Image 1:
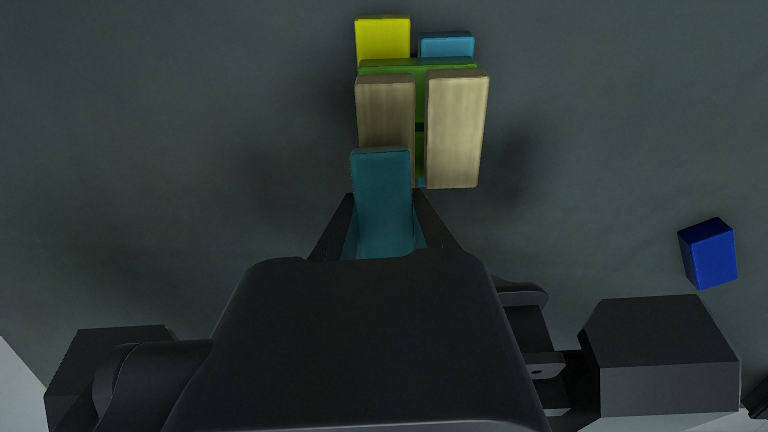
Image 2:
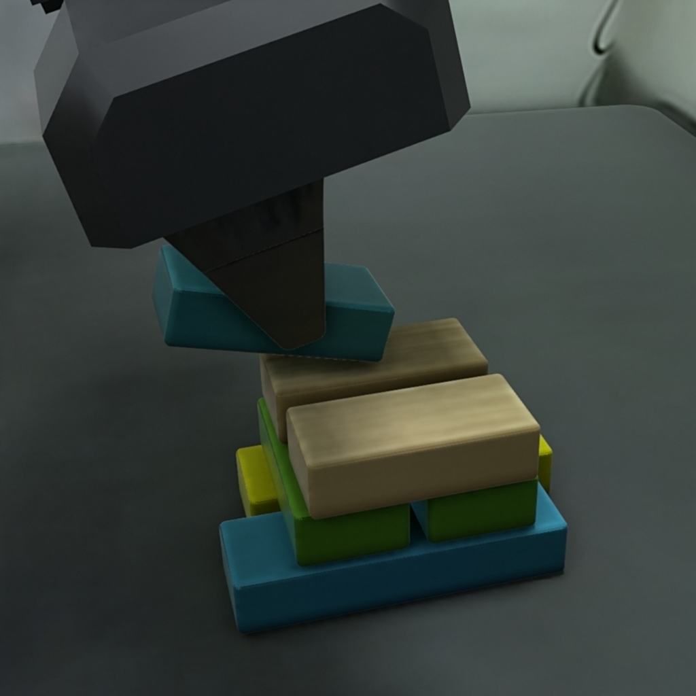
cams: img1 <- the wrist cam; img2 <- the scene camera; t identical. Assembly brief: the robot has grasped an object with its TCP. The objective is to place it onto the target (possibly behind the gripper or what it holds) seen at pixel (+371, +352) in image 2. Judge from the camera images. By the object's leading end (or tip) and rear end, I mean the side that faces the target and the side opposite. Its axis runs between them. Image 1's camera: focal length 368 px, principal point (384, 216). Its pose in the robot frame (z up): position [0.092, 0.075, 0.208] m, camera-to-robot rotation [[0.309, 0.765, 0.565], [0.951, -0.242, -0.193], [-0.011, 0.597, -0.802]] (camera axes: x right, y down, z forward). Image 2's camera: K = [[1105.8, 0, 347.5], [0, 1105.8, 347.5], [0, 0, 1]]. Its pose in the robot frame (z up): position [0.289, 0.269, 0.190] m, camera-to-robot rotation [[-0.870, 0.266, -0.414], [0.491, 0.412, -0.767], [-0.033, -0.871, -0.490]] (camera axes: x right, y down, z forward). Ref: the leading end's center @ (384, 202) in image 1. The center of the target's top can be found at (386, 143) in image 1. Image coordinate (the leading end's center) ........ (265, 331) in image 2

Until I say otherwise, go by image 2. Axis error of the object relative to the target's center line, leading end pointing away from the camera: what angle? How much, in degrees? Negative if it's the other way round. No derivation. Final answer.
-2
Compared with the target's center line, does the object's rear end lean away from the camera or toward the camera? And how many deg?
Away, 2°
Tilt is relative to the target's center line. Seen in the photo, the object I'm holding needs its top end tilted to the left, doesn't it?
Yes
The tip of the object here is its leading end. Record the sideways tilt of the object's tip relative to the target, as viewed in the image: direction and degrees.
Left, 15°
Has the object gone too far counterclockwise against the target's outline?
Yes
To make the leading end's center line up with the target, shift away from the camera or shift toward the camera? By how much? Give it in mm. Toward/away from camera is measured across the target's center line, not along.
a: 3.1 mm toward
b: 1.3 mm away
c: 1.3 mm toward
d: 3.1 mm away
d
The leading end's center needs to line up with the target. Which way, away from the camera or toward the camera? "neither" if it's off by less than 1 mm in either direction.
Away
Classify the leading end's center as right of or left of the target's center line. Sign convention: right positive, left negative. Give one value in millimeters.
-26.9
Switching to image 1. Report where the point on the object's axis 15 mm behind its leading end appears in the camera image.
(384, 212)
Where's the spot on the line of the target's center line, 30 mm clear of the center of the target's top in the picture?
(386, 175)
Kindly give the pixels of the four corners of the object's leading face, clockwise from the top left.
(352, 147), (408, 143), (413, 250), (363, 253)
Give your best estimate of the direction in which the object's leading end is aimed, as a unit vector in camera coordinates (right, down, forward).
[0.01, -0.36, 0.93]
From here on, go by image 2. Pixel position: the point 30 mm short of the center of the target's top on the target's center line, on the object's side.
(368, 247)
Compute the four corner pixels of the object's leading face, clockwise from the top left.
(149, 298), (353, 317), (382, 365), (163, 348)
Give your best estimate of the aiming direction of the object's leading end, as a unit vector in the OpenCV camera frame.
[-0.23, 0.87, 0.43]
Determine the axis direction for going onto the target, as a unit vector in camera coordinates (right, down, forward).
[0.03, 0.87, 0.49]
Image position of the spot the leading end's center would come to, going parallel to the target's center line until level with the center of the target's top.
(268, 363)
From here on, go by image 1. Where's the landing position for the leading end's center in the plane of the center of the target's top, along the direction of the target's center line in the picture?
(384, 191)
